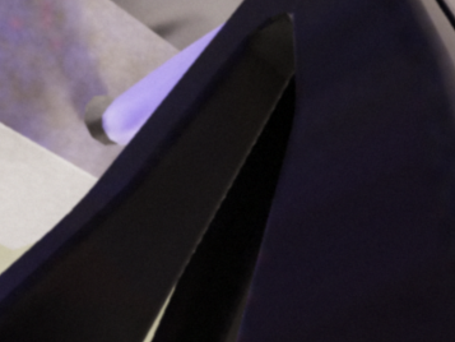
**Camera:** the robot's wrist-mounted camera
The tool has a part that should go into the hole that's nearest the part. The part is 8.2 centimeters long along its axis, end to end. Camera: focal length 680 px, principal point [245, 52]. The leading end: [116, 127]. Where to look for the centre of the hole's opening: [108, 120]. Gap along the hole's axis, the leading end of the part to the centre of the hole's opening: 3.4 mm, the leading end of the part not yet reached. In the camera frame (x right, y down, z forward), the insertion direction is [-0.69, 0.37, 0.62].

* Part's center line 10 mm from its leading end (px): [160, 100]
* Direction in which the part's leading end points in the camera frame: [-0.70, 0.42, 0.58]
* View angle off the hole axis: 39 degrees
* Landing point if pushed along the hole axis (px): [103, 134]
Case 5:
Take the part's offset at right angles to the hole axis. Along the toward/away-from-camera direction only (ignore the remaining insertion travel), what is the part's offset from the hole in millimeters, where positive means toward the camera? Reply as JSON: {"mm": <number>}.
{"mm": 2.0}
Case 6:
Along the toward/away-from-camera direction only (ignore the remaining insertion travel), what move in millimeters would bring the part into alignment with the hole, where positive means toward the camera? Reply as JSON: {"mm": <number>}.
{"mm": -2.0}
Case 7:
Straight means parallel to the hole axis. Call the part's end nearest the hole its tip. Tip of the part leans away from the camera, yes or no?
No
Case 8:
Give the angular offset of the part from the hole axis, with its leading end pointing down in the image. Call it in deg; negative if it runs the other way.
3
